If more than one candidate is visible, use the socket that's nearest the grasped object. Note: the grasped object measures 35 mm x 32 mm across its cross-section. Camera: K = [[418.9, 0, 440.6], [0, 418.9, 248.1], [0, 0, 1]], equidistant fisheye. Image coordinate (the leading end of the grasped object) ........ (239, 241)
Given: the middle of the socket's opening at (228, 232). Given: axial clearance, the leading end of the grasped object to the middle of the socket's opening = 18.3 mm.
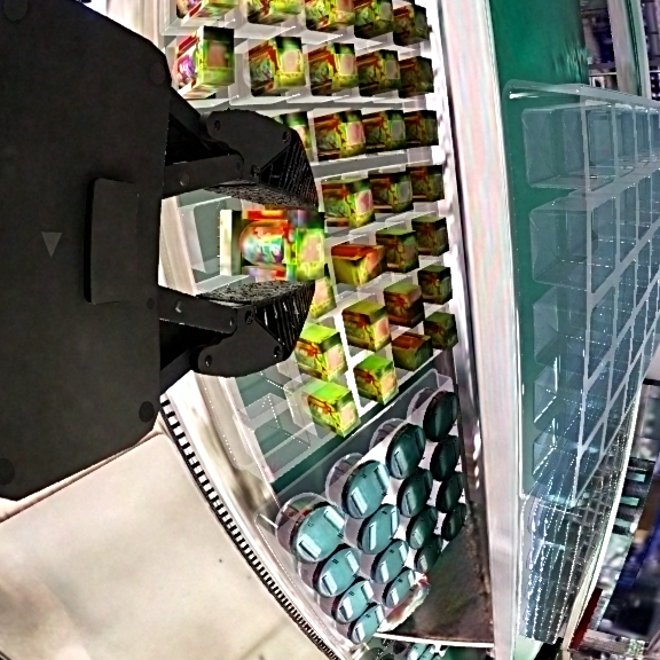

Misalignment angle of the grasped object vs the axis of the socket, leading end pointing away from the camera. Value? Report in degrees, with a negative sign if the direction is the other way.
-10
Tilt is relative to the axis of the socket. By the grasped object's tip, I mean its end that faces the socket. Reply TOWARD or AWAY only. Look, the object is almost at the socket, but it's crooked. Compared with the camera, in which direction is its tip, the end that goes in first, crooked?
TOWARD
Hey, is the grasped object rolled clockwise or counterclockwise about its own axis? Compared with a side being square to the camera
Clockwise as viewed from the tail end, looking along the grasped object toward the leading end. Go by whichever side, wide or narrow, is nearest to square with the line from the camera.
counterclockwise
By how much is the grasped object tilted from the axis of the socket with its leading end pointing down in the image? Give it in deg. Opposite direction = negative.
1
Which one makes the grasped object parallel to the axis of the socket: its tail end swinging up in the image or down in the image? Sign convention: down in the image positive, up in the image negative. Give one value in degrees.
1
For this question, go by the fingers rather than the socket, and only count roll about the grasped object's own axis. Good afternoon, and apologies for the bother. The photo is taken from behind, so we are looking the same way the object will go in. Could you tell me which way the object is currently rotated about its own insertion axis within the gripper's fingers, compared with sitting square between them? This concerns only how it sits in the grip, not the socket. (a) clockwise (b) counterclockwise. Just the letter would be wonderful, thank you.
b
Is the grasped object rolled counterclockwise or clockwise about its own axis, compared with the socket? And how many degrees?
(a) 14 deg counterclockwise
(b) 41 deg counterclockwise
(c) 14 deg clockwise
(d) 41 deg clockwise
c
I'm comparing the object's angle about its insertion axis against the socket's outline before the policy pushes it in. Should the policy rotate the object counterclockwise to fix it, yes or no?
Yes.
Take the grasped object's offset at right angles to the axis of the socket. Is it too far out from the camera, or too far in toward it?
Too far in toward the camera, 3 mm.
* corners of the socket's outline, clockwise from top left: (192, 205), (251, 191), (262, 257), (206, 276)
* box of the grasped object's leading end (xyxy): [217, 216, 260, 267]
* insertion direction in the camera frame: [-0.84, -0.06, 0.54]
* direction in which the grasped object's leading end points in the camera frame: [-0.93, -0.04, 0.38]
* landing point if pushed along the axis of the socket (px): (224, 240)
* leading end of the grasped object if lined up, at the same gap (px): (244, 233)
